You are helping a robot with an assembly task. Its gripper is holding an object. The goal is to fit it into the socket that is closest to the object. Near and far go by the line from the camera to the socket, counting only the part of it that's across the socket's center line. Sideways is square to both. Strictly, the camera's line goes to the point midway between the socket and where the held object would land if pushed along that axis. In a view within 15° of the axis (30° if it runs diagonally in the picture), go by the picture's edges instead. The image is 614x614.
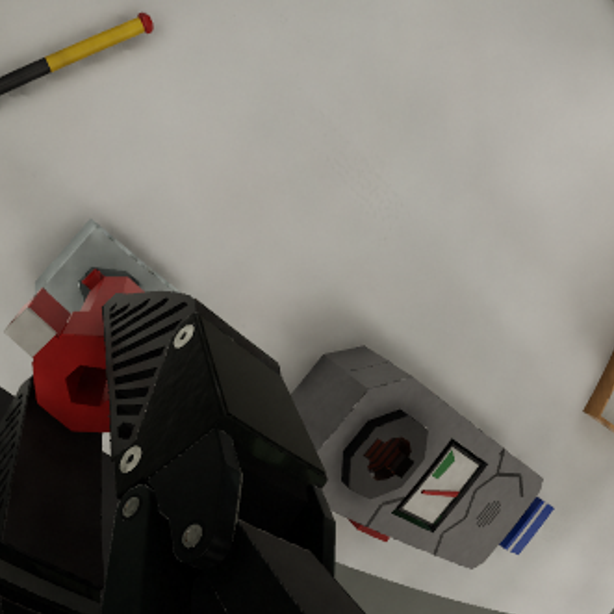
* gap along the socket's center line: 11 mm
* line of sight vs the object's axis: 22 deg
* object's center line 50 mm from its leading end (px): (98, 358)
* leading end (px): (118, 299)
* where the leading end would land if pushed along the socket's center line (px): (114, 291)
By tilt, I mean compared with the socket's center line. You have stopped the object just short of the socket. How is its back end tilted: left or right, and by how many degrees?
Left, 15°
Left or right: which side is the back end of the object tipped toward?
Left
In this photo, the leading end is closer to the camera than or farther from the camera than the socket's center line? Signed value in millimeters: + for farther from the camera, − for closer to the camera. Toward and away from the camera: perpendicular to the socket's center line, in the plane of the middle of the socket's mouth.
-3
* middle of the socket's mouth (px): (115, 299)
